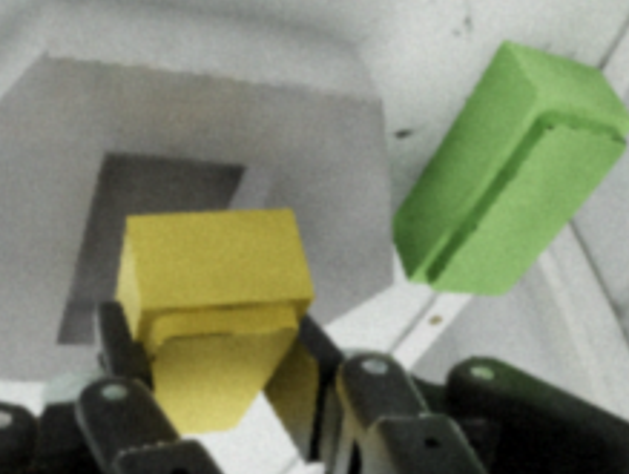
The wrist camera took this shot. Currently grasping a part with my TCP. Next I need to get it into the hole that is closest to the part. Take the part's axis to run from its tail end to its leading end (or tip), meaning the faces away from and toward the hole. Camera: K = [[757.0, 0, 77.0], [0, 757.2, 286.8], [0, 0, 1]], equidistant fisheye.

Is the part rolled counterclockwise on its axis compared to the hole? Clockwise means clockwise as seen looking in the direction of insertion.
yes
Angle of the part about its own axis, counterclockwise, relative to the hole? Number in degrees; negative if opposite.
+8
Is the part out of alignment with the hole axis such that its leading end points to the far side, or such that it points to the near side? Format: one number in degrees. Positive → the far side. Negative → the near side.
-9
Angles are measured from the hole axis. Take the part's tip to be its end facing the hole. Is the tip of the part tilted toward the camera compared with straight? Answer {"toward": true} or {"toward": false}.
{"toward": true}
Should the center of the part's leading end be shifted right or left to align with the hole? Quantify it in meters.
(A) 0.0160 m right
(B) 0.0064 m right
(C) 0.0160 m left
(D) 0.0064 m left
D
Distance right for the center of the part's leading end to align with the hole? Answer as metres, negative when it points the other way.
-0.0064
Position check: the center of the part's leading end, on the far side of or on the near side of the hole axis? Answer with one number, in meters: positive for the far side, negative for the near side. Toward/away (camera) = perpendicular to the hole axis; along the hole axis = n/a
-0.0002
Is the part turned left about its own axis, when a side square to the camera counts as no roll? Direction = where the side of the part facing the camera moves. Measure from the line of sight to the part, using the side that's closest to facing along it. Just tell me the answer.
no
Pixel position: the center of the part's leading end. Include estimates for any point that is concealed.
[186, 293]
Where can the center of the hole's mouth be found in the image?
[154, 267]
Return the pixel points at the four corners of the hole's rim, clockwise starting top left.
[104, 150], [279, 170], [189, 351], [55, 344]
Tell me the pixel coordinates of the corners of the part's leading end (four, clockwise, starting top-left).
[127, 215], [292, 207], [227, 346], [107, 356]
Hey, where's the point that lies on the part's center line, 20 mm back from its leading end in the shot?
[200, 376]
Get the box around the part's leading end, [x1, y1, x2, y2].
[107, 207, 292, 356]
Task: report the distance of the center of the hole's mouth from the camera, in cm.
17.4 cm
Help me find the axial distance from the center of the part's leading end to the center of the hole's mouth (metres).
0.0085 m
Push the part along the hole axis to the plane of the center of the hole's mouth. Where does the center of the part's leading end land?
[182, 263]
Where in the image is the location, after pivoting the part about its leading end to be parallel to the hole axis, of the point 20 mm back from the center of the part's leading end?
[198, 370]
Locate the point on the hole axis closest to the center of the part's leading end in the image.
[158, 297]
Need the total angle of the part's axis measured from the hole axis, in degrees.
9 degrees
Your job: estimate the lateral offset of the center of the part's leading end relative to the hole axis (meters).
0.0064 m
